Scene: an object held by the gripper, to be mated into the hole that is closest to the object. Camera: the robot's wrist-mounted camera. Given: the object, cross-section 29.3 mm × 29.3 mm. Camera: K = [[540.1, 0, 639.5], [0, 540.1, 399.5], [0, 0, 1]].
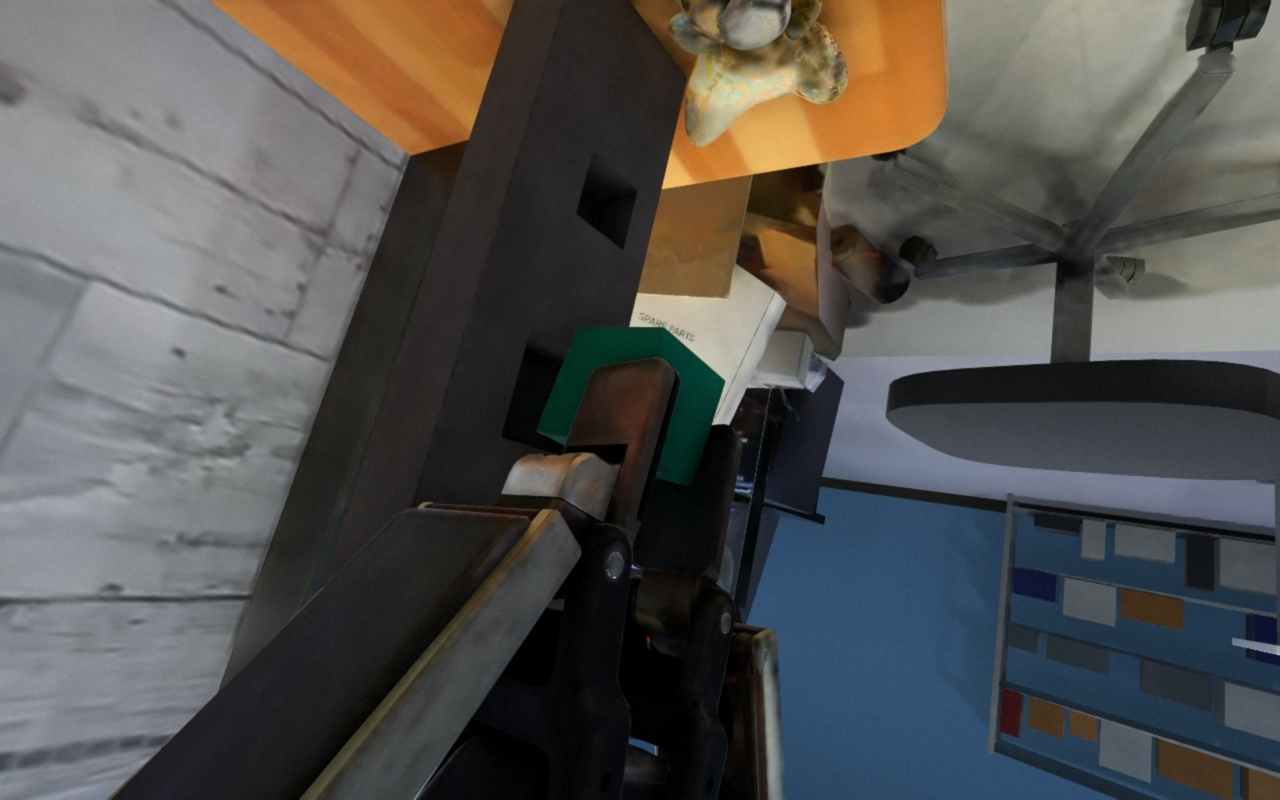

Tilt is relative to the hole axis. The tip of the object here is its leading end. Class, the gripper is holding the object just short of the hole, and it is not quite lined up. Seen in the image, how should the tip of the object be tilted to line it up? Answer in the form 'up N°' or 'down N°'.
down 4°

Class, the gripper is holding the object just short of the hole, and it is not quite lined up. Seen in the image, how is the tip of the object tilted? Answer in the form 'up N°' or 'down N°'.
up 4°

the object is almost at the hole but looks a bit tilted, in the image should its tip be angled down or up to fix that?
its tip should be angled down.

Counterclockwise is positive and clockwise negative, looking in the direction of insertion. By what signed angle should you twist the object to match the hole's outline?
+6°

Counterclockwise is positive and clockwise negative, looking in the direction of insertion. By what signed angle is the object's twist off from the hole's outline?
-6°
